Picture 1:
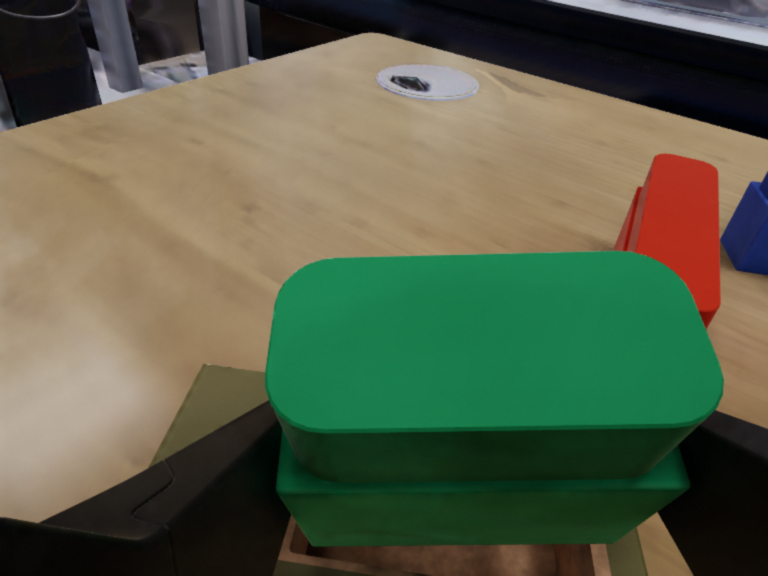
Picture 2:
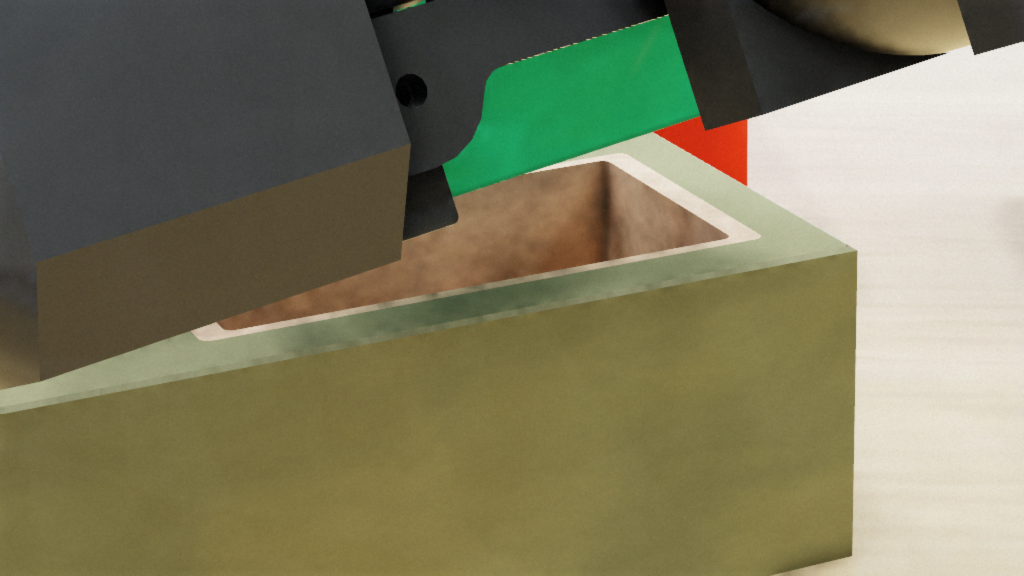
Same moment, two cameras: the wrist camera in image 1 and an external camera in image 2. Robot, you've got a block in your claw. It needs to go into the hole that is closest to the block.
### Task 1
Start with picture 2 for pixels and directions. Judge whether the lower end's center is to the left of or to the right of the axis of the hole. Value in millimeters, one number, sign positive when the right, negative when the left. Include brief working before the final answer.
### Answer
Lower end at (435, 121), hole at (431, 239)
Gap along the axis ≈ 16.2 mm
Pushed straight in, it lands at (440, 242)
Its miss has a component of 9.5 px to the right
Scale that way ≈ 7.81 px/mm
Offset = 9.5 / 7.81 = 1.2 mm
Answer: 1.2
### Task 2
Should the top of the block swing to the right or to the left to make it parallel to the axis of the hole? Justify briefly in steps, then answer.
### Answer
Lower end at (435, 121)
10 mm back along its center line: (437, 53)
If it were straight, that would be at (433, 44)
The difference has a component of 3.7 px to the right
At about 8.06 px/mm, that's 3.7 / 8.06 = 0.5 mm
Its top leans asin(0.5 / 10) = 3° that way, so its lower end points to the left
Answer: left
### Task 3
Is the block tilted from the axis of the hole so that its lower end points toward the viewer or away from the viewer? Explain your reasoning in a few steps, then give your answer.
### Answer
If it were straight, the block would be seen about 73° from end-on
It's seen about 57° from end-on
Its top leans 73 - 57 = 16° toward the viewer, so its lower end points away from the viewer
Answer: away
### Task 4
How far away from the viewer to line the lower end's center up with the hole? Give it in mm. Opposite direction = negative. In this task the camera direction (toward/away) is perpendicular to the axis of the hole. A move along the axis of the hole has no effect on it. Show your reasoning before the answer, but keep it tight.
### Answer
Picture 2: lower end at (435, 121), hole at (431, 239)
Picture 1: lower end at (456, 469), hole at (444, 500)
Let g be the gap along the axis, d the offset away from picture 2's camera, and s the offset to the right in picture 2
s ≈ 1.2 mm
In picture 2 it looks 14.8 mm out along the axis: 0.94 g + 0.34 d = 14.8
In picture 1 it looks 7.1 mm out along the axis: 0.52 g + 0.83 d - 0.18 s = 7.1
Solving: g = 16.2 mm, d = -1.4 mm
Answer: 1.4
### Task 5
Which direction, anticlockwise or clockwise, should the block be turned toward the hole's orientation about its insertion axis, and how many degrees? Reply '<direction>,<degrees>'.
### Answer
clockwise,8
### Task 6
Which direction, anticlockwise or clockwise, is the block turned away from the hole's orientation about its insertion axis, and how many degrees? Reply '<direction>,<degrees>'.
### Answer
anticlockwise,8
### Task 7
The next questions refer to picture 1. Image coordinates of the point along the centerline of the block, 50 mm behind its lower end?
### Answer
(479, 360)
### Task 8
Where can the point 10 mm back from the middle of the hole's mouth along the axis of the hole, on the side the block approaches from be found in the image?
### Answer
(450, 477)
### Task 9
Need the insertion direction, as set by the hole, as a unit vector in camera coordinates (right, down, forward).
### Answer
[-0.06, 0.78, 0.63]
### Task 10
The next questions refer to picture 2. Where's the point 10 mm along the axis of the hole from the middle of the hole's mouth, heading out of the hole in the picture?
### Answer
(428, 165)
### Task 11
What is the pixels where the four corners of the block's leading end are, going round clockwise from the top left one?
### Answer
(154, 130), (577, 2), (712, 113), (273, 257)
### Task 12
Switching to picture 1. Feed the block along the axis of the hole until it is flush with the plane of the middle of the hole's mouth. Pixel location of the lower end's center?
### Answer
(446, 507)
